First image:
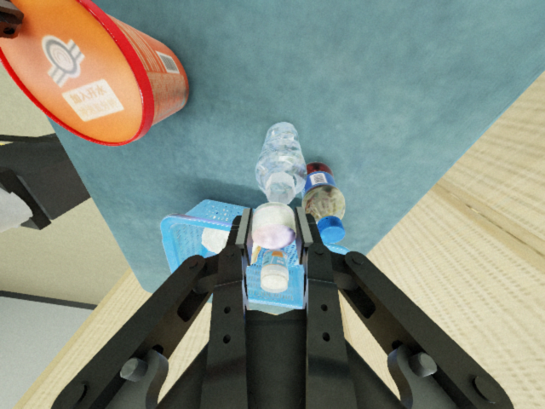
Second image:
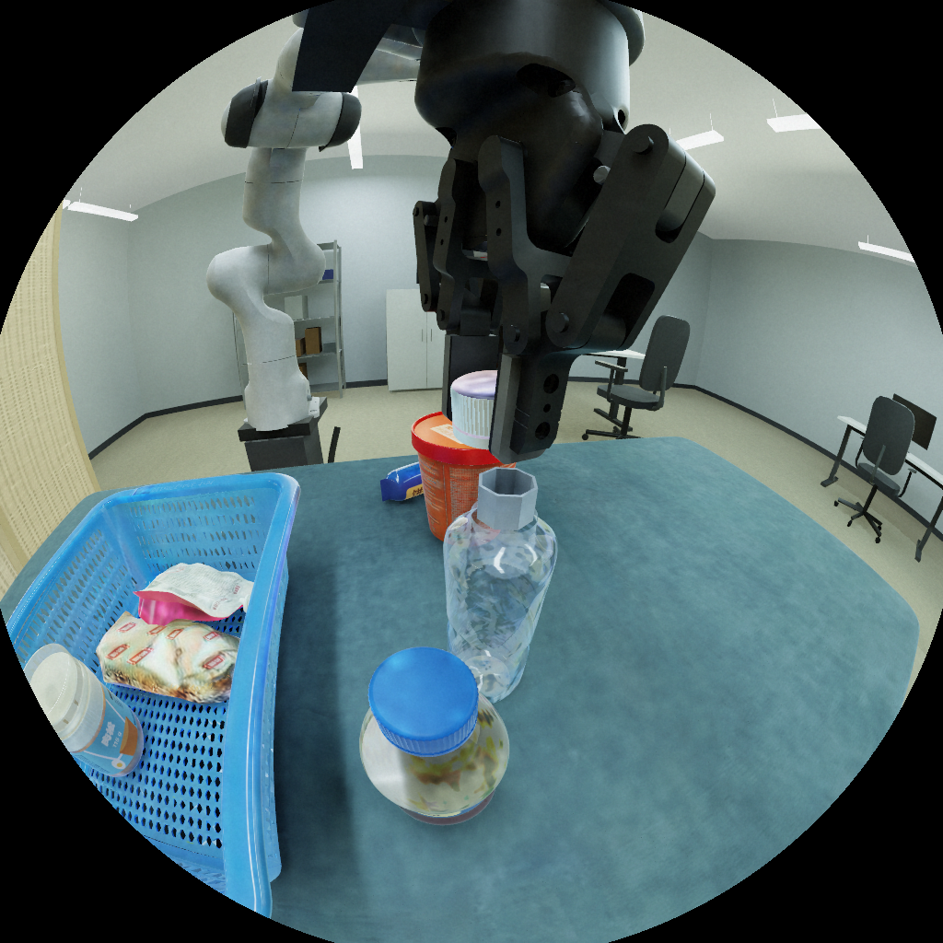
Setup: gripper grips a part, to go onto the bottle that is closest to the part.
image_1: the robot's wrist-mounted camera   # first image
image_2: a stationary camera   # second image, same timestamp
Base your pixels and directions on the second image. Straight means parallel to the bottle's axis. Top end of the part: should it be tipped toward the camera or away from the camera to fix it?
away

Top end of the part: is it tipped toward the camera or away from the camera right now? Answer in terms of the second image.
toward

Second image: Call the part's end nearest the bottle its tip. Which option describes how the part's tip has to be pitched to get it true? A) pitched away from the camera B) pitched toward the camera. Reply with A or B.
B

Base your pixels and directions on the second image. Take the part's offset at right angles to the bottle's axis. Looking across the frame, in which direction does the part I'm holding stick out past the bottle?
To the left.

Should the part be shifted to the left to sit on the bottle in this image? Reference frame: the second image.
No

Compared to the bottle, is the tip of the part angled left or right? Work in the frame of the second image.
Right.

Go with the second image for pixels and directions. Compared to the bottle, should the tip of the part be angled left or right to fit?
Left.
